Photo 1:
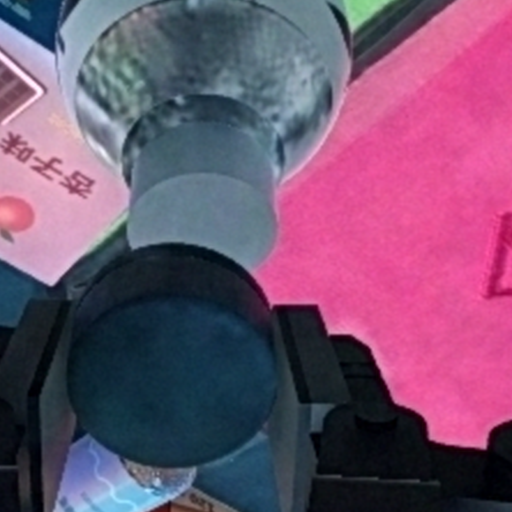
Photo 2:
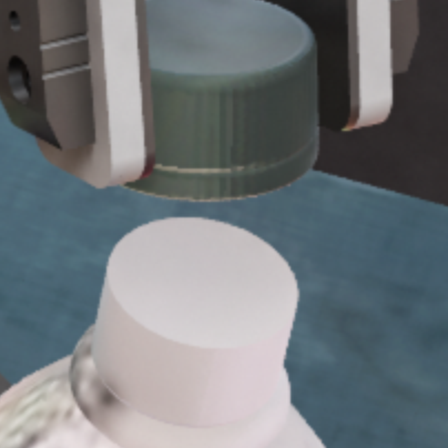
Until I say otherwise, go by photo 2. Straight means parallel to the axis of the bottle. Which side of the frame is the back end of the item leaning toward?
Left

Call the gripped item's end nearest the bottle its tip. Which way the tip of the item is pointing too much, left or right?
It points too much to the right.

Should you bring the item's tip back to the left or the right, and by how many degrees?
The left, 10°

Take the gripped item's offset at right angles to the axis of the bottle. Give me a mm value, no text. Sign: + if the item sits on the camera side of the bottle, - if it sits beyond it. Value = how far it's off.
2

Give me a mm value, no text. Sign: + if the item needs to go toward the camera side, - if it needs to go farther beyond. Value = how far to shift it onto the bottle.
-2

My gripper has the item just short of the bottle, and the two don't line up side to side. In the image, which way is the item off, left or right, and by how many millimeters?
Left, 4 mm

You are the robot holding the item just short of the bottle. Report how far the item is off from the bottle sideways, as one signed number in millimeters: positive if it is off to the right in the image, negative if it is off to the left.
-4 mm

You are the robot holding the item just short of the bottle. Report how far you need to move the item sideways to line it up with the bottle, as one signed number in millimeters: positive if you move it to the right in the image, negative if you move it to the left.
+4 mm

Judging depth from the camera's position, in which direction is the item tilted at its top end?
Away from the camera's position

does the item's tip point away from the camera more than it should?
no

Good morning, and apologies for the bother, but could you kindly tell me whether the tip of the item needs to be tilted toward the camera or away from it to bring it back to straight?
Away
